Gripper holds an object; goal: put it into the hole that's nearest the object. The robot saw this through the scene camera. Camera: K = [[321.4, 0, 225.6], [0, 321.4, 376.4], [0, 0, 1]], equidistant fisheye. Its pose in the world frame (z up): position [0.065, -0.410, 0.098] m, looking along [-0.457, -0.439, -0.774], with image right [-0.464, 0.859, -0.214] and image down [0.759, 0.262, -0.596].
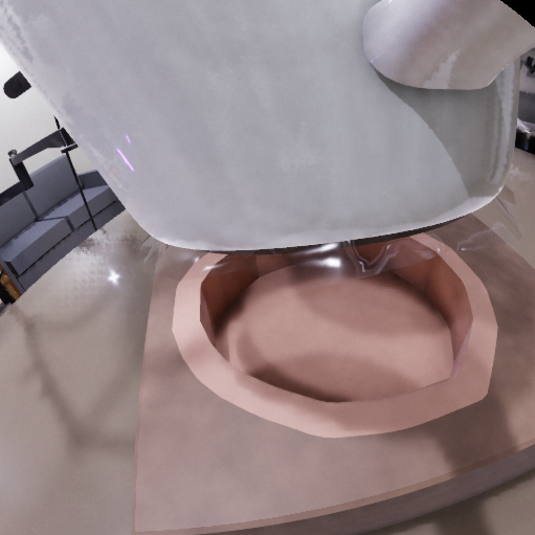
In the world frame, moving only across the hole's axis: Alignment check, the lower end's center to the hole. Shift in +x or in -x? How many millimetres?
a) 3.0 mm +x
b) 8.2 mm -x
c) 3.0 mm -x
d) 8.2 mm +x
b
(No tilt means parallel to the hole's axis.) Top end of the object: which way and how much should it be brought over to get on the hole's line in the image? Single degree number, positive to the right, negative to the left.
8°
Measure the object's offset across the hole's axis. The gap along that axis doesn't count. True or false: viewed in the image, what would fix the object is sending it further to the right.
True
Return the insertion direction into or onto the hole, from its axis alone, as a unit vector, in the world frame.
[0.00, 0.00, -1.00]
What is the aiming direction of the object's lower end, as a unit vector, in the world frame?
[0.00, 0.14, -0.99]
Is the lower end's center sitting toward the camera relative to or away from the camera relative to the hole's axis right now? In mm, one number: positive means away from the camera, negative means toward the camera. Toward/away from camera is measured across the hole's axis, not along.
-7.6
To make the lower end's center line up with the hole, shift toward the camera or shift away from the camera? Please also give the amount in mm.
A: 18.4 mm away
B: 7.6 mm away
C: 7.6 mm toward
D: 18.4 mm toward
B
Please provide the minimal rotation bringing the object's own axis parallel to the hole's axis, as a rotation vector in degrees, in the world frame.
[-8, 0, 0]
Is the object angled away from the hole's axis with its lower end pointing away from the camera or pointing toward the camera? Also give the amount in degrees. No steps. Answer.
2 degrees toward
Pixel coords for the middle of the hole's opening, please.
(339, 281)
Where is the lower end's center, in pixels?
(322, 179)
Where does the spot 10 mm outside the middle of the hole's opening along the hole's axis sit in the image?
(339, 251)
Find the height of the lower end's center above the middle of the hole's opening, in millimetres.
32.9
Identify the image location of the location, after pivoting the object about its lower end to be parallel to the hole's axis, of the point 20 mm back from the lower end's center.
(312, 87)
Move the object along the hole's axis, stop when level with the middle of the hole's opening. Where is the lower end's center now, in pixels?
(327, 297)
